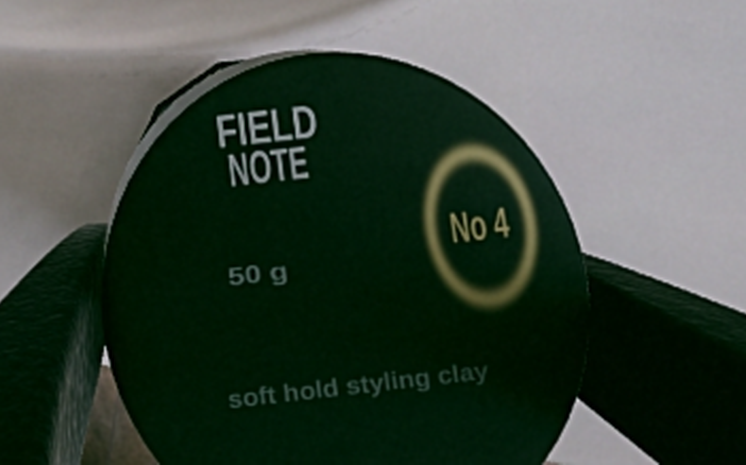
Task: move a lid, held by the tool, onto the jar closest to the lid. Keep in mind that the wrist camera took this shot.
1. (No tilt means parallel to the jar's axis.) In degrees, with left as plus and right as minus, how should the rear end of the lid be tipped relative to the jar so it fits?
+7°
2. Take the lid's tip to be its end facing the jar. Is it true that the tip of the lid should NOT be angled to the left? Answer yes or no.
yes
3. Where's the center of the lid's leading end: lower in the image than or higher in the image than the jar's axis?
lower
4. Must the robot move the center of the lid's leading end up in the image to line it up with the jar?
yes
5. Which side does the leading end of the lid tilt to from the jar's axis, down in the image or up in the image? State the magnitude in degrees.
up, 8°
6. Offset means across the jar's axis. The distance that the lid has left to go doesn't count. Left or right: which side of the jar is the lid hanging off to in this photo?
right
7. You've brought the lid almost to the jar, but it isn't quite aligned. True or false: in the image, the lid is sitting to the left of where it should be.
False
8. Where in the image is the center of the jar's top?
x=272, y=206
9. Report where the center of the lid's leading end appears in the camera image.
x=313, y=259
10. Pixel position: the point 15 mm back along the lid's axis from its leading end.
x=338, y=289
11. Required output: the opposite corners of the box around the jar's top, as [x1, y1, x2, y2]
[125, 55, 430, 372]
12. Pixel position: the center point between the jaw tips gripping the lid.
x=295, y=257
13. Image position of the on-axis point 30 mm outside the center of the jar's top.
x=283, y=221
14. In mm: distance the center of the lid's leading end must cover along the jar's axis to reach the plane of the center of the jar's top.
Unclear from nearly end-on: about 23 to 42 mm. A side view would settle it.
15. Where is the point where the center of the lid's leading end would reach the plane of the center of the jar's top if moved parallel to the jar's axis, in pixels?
x=296, y=237
